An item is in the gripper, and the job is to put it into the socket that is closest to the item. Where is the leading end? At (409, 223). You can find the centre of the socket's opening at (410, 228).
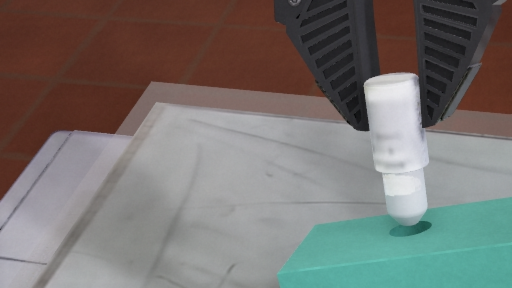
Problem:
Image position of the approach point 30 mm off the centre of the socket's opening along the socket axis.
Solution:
(391, 147)
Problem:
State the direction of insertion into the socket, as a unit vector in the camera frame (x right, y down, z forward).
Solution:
[0.24, 0.95, 0.20]
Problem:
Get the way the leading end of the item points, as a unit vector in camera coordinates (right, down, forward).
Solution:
[0.16, 0.95, 0.26]
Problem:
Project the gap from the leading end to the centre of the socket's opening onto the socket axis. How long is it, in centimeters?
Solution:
0.19 cm
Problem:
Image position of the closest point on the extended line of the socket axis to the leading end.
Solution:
(409, 223)
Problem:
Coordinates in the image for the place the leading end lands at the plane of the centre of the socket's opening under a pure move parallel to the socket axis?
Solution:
(410, 228)
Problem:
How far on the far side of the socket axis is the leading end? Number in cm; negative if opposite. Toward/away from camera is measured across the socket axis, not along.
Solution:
0.03
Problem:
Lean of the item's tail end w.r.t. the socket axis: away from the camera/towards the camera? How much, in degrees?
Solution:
Towards, 3°
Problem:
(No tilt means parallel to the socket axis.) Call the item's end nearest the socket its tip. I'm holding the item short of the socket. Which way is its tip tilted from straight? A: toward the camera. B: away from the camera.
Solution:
B
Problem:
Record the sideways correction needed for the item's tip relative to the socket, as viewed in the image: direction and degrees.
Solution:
Right, 5°
